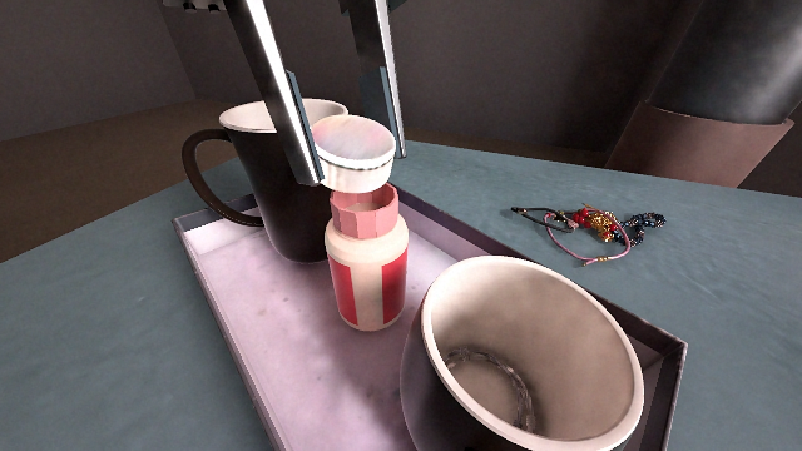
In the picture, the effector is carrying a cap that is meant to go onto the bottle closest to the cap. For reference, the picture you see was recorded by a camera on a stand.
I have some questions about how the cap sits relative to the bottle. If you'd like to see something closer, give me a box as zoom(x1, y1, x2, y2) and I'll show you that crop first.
zoom(280, 100, 440, 260)
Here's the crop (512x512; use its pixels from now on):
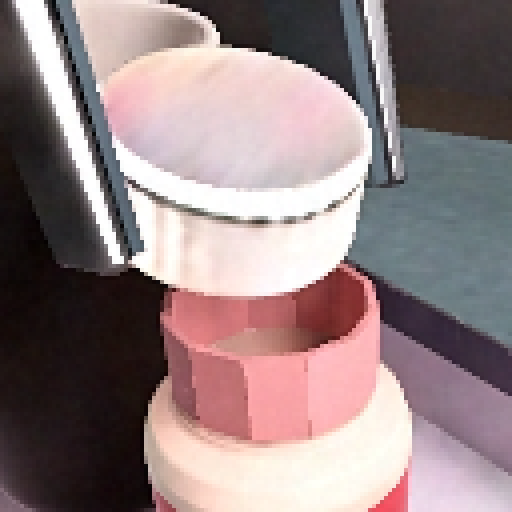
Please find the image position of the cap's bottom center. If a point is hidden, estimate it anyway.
[230, 216]
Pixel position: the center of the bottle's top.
[270, 300]
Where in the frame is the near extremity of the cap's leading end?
[231, 301]
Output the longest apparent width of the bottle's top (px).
217 px
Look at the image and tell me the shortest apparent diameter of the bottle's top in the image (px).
110 px
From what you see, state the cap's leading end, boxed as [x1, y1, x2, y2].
[98, 144, 352, 302]
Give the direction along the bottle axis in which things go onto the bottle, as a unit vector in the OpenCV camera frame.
[-0.02, 0.80, 0.61]
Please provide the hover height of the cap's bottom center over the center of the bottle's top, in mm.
9.9 mm
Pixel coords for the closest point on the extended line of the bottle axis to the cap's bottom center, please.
[266, 245]
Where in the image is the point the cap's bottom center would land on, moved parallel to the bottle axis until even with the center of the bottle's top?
[235, 269]
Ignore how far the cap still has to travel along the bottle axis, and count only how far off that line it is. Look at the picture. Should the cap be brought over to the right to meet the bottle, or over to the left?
right
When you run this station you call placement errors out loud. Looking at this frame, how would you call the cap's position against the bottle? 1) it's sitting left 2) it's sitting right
1
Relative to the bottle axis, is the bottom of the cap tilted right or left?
left
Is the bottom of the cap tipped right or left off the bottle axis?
left
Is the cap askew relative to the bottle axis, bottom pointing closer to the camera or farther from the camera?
farther
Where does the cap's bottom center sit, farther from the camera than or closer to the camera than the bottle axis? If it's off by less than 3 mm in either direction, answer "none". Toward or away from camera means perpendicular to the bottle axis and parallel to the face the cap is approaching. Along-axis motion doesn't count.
farther
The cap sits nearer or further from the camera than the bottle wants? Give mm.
Further, 11.3 mm.
